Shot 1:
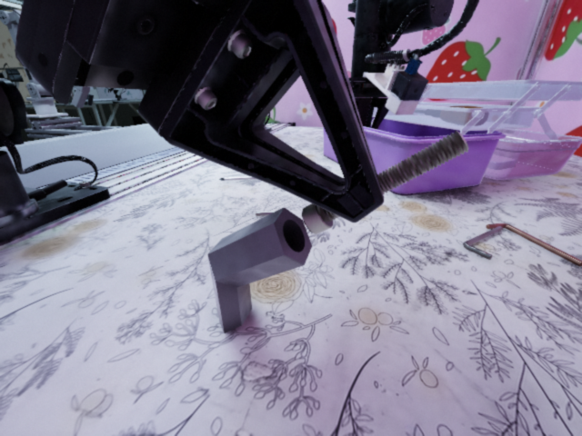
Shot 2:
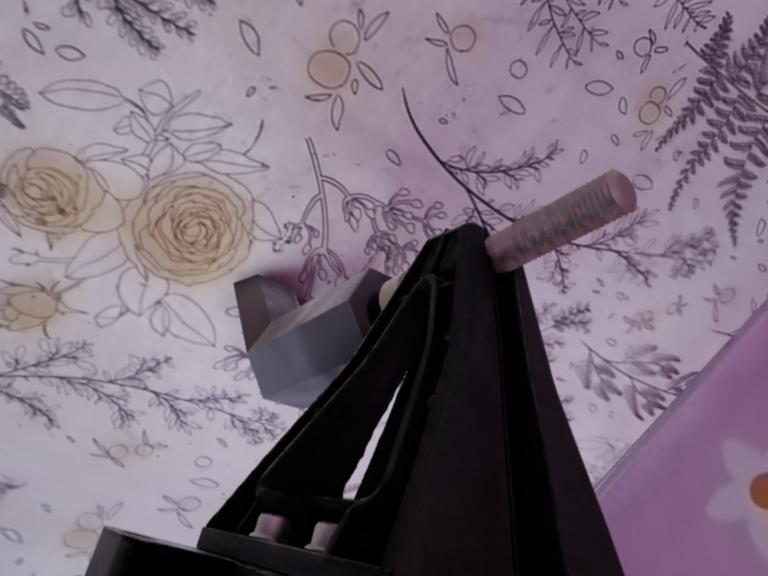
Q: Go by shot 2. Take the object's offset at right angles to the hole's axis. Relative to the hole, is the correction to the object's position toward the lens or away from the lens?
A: Away from the lens

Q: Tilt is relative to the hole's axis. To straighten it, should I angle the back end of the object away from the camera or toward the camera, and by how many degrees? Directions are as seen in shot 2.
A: Away from the camera, 5.4 degrees

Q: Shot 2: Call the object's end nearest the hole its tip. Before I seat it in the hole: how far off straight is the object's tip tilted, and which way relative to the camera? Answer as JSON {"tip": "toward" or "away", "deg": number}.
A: {"tip": "away", "deg": 5.4}

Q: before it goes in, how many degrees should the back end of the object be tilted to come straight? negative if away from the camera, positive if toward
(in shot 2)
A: -5.4°

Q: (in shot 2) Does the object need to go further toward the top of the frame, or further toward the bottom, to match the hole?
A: Further toward the bottom

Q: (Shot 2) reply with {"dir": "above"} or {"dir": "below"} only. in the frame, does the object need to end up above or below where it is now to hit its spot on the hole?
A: {"dir": "below"}

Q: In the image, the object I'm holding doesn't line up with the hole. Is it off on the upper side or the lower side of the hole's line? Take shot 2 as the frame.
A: upper
